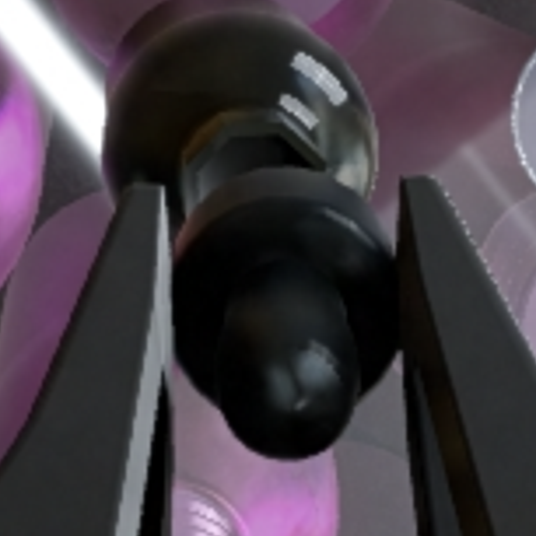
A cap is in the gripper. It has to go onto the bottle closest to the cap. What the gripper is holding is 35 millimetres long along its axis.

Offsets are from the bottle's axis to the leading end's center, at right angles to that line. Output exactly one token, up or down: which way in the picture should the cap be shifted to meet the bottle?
up
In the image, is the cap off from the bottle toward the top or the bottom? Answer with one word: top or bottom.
bottom
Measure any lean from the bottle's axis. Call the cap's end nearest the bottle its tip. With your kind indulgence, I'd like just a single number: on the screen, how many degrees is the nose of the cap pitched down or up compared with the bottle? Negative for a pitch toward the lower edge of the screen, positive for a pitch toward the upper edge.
+4°
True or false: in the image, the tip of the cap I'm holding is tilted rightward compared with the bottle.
True
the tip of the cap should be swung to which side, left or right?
left
